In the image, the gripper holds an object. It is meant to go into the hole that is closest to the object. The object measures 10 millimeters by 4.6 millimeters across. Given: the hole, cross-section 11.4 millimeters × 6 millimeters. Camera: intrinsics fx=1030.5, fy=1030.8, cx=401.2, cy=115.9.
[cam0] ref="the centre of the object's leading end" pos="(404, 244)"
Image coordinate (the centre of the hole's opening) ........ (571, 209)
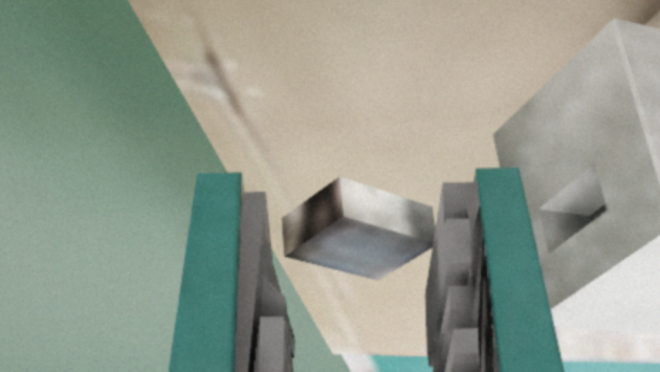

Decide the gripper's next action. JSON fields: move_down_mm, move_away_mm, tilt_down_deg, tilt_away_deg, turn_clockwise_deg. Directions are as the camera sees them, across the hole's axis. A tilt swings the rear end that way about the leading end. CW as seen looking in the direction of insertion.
{"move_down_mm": -6.2, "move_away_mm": -4.4, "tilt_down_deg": 8, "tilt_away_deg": 11, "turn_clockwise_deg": 1}

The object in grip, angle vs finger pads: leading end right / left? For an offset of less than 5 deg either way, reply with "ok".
Right

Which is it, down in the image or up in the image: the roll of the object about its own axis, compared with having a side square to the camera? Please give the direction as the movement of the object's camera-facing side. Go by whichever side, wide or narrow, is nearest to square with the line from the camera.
Up

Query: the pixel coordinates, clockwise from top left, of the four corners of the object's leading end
(373, 244), (432, 206), (438, 244), (378, 280)

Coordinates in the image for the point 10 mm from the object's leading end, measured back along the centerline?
(334, 223)

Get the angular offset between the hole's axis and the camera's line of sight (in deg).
52.7 deg

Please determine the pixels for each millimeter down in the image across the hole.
8.6

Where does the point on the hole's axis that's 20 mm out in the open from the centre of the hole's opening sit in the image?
(422, 188)

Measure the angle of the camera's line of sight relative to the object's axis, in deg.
50.6 deg

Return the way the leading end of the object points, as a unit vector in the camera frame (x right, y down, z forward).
[0.74, 0.29, 0.60]

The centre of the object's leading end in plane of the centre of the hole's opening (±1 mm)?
No

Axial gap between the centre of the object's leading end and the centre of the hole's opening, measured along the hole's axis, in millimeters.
19 mm

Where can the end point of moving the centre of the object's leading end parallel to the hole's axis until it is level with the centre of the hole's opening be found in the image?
(542, 259)

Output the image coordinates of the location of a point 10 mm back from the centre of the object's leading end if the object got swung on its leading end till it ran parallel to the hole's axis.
(322, 235)
